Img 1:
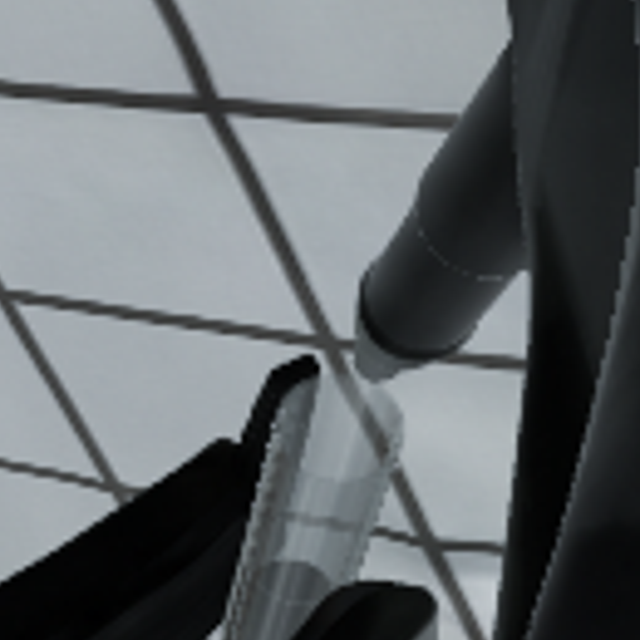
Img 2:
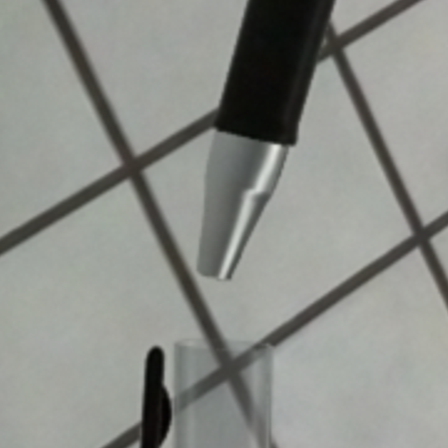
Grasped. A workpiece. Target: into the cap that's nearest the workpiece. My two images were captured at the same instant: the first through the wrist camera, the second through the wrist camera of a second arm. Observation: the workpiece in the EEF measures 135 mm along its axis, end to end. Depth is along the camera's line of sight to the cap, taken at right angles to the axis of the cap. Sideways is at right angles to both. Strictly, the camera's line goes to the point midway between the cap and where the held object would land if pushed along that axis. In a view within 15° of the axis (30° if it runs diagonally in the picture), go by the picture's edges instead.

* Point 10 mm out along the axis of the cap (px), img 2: (223, 248)
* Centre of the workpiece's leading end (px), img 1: (375, 360)
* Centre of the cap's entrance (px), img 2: (222, 344)
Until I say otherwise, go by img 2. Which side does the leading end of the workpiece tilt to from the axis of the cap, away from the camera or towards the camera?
Away
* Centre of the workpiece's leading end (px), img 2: (212, 277)
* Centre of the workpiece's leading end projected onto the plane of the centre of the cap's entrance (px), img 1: (362, 404)
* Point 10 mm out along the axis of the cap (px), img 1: (358, 362)
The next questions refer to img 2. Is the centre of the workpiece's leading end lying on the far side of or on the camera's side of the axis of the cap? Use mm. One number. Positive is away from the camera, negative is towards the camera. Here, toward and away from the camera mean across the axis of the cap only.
2
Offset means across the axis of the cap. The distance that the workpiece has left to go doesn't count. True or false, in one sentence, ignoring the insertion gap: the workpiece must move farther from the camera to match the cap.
False, it must not move farther from the camera.
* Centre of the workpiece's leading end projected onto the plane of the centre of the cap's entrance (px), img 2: (211, 341)
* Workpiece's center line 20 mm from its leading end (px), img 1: (432, 284)
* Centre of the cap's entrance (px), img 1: (340, 427)
